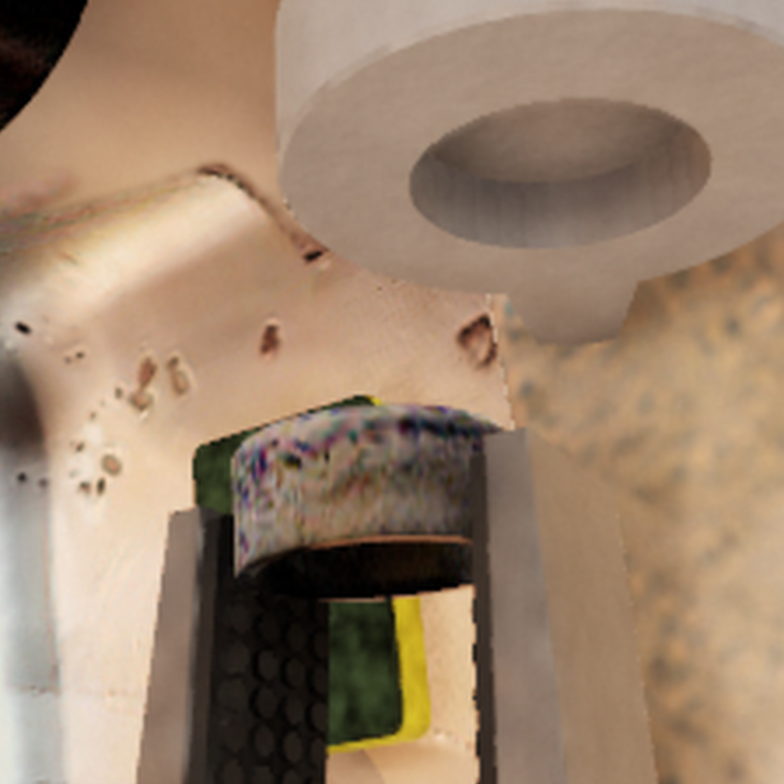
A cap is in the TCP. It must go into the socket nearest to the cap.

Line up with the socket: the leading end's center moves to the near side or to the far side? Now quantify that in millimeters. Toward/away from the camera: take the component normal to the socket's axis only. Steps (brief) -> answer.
Leading end at [374, 444], socket at [559, 182]
Gap along the axis ≈ 23.0 mm
Pushed straight in, it lands at [368, 248]
Its miss has a component of 54.8 px to the far side
Scale that way ≈ 4.38 px/mm
Offset = 54.8 / 4.38 = 12.5 mm
=> near side, 12.5 mm
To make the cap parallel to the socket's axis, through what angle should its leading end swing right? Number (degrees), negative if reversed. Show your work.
Leading end at [374, 444]
10 mm back along its center line: [380, 537]
If it were straight, that would be at [376, 537]
The difference has a component of 3.3 px right
At about 9.68 px/mm, that's 3.3 / 9.68 = 0.3 mm
Its rear end leans asin(0.3 / 10) = 2° that way, so its leading end points left
=> +2
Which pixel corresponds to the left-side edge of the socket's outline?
[408, 190]
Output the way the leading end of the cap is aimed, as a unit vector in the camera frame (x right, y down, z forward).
[-0.09, -0.95, 0.29]
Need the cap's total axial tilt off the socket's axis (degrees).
2°
